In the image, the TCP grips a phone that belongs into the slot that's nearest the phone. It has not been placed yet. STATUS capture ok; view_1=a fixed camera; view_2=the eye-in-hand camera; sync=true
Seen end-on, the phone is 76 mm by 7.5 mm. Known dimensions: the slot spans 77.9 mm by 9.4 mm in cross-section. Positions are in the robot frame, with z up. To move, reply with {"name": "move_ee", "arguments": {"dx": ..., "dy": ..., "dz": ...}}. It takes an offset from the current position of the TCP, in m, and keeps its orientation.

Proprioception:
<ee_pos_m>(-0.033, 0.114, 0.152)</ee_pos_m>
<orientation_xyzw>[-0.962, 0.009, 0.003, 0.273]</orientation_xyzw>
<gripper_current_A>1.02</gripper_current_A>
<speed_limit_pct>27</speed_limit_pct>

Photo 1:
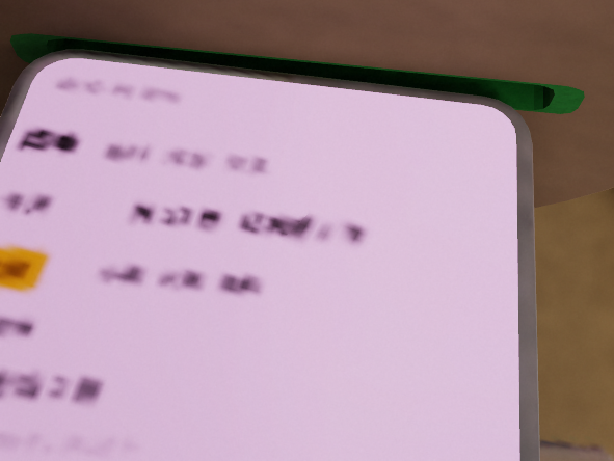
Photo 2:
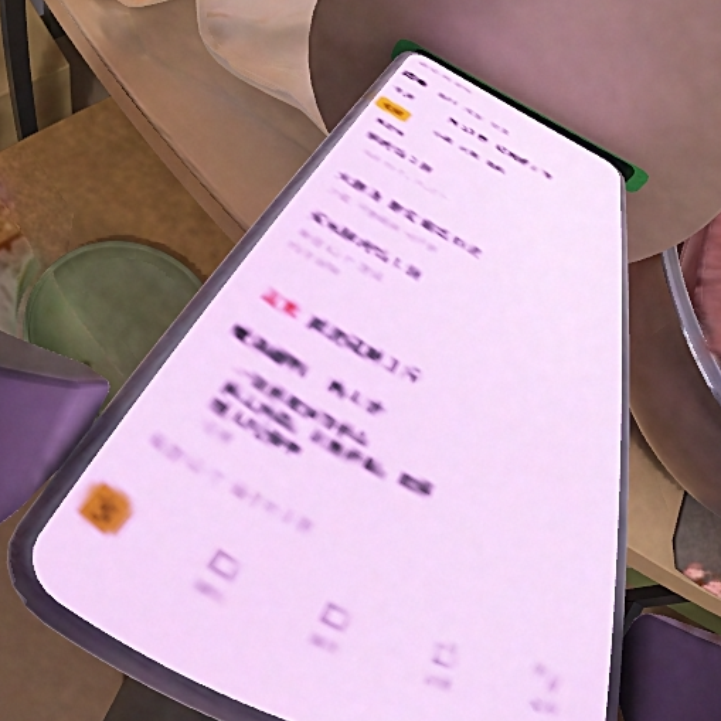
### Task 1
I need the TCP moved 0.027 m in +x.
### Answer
{"name": "move_ee", "arguments": {"dx": 0.027, "dy": 0.000, "dz": 0.000}}
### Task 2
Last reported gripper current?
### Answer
1.02 A
